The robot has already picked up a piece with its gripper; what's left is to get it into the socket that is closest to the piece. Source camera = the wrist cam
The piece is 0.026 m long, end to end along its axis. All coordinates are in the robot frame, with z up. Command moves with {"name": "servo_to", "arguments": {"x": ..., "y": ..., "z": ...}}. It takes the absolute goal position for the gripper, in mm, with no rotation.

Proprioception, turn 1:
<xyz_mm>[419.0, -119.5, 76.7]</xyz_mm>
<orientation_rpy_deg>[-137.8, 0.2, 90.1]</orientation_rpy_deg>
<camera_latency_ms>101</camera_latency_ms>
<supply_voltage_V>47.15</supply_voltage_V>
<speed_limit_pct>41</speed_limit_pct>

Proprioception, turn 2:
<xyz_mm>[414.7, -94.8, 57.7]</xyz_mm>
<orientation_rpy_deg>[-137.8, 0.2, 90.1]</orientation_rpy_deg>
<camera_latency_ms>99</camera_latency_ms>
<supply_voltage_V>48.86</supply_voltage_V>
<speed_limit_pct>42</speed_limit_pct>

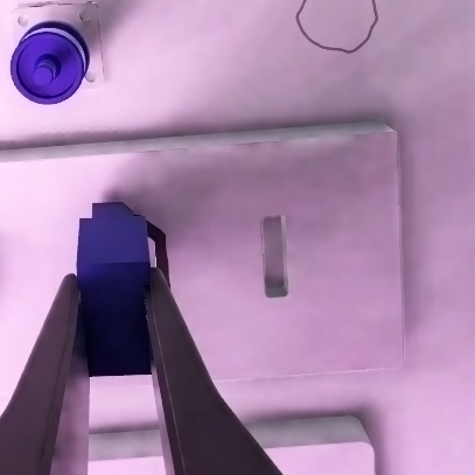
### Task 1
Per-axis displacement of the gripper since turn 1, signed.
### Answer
[-4.3, 24.7, -19.0]
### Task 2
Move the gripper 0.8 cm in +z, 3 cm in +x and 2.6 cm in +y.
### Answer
{"name": "servo_to", "arguments": {"x": 444.7, "y": -68.8, "z": 65.7}}
